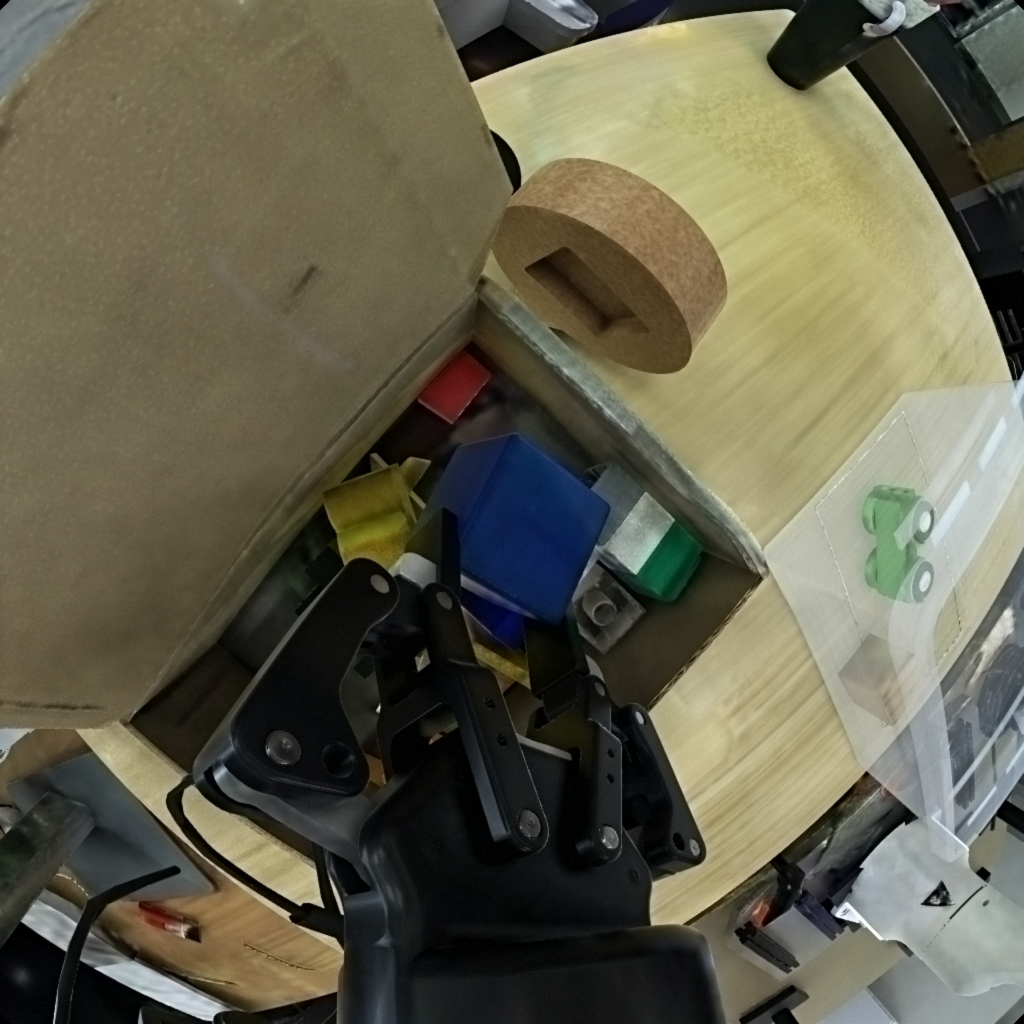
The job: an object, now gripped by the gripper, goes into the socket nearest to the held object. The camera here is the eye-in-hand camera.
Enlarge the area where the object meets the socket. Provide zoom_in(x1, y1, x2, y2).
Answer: zoom_in(320, 160, 810, 650)
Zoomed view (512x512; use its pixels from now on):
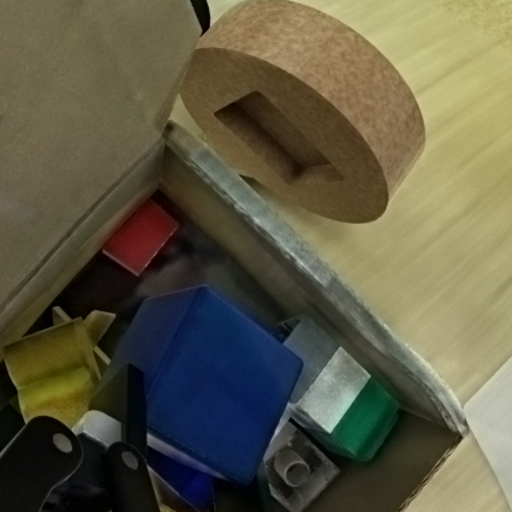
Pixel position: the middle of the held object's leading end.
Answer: (222, 326)
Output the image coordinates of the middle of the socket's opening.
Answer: (275, 143)
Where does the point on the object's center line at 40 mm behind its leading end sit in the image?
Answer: (173, 424)
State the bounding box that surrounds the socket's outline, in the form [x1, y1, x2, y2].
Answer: [211, 89, 347, 186]
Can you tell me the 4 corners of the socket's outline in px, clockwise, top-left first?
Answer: (211, 113), (257, 89), (347, 180), (289, 186)
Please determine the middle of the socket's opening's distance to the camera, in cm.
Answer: 22.0 cm
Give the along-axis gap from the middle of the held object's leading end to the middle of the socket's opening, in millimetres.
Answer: 75.8 mm
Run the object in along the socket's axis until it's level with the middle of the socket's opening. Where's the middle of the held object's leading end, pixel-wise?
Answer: (336, 172)
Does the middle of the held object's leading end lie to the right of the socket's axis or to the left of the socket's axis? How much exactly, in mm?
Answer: right, 26.3 mm
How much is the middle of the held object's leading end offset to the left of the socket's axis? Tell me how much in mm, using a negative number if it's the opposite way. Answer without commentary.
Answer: -26.3
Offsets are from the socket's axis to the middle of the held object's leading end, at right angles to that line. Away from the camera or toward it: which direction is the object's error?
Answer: Toward the camera.
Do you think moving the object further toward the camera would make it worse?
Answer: Yes
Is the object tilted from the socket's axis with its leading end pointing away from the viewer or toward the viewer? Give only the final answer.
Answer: away
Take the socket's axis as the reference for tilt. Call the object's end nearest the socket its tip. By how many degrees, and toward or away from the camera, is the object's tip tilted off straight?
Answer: 15 degrees, away from the camera.
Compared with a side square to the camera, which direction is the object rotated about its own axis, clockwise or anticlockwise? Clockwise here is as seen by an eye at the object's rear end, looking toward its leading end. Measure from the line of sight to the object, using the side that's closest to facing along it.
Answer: clockwise
